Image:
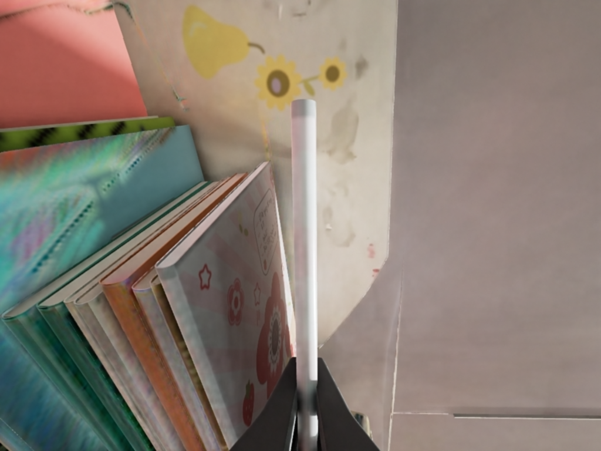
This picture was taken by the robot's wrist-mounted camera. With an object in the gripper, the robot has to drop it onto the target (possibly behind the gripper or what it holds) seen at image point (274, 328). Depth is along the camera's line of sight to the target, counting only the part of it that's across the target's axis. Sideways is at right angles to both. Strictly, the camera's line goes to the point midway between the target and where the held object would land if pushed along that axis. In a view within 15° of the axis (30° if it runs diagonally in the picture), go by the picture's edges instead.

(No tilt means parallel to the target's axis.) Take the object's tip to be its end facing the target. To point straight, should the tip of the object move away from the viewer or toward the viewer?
away
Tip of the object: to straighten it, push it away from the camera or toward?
Away
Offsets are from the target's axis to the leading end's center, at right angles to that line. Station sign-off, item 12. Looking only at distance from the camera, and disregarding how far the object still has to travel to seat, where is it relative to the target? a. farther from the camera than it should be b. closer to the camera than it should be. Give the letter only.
b
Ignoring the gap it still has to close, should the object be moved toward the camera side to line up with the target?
No
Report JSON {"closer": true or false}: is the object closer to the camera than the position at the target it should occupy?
{"closer": true}
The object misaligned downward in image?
No
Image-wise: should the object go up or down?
Down
